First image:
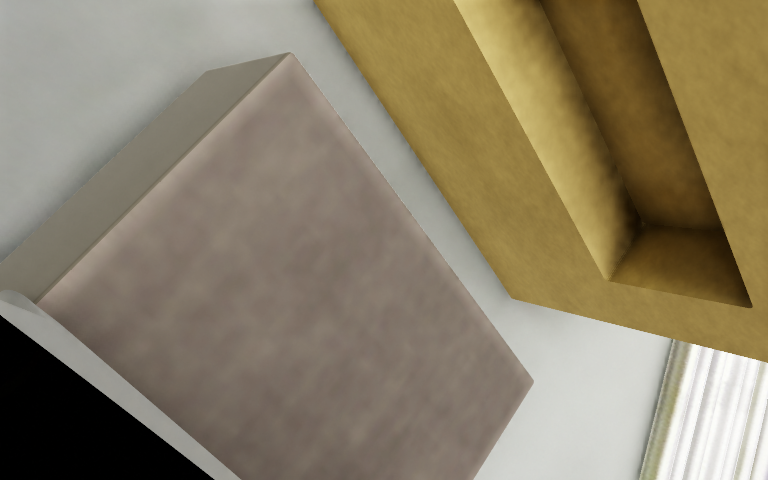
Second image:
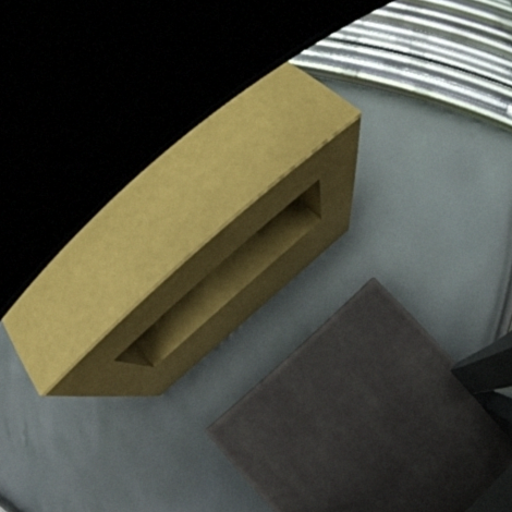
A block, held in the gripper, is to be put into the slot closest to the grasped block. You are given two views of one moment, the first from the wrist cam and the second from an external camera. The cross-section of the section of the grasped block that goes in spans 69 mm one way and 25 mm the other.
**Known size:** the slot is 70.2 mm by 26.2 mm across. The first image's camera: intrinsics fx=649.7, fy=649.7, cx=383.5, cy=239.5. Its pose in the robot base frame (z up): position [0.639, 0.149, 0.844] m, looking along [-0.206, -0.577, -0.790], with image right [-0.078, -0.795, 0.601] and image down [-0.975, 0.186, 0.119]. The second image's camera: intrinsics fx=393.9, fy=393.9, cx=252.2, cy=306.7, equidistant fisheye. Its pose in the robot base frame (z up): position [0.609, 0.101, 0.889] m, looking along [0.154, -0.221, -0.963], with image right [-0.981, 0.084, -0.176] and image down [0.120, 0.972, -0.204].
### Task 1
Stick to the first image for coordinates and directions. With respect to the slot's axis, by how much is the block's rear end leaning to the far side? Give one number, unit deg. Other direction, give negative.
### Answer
0

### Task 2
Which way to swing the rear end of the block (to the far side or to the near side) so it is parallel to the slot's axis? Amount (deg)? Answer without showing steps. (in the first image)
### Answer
0°

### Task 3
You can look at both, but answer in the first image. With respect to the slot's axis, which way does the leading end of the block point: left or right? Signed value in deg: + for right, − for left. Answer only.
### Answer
-1

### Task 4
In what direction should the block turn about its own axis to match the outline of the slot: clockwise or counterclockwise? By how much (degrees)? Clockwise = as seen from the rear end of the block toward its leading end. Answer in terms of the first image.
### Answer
0°

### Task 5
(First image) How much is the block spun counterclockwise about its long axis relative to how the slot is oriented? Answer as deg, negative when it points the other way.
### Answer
0

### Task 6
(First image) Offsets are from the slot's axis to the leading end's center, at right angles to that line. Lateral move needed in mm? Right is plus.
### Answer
15 mm

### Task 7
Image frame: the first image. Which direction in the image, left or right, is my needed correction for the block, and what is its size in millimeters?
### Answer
Right, 15 mm

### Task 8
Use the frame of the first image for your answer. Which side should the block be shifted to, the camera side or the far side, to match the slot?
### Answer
The camera side, 20 mm.

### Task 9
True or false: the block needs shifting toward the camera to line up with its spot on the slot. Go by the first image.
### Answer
True

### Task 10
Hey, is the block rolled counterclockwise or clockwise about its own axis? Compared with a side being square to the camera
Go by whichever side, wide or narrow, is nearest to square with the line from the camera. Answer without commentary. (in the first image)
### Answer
Clockwise
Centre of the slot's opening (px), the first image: (597, 133)
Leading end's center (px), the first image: (385, 237)
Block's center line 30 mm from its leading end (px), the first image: (261, 390)
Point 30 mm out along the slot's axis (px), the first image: (481, 291)
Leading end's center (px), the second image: (292, 358)
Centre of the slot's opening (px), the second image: (227, 282)
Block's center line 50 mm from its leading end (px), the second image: (396, 470)
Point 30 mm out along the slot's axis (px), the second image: (299, 364)
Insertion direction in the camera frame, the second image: [-0.64, -0.72, 0.27]
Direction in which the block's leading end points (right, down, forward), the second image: [-0.65, -0.71, 0.28]
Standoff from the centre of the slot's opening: 25 mm
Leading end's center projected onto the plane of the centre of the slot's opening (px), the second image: (244, 302)
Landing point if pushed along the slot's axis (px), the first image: (472, 133)

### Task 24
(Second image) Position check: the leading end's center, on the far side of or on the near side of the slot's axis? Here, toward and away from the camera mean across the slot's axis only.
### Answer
Far side

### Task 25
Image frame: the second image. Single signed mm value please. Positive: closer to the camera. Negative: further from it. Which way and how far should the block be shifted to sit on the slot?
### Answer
25
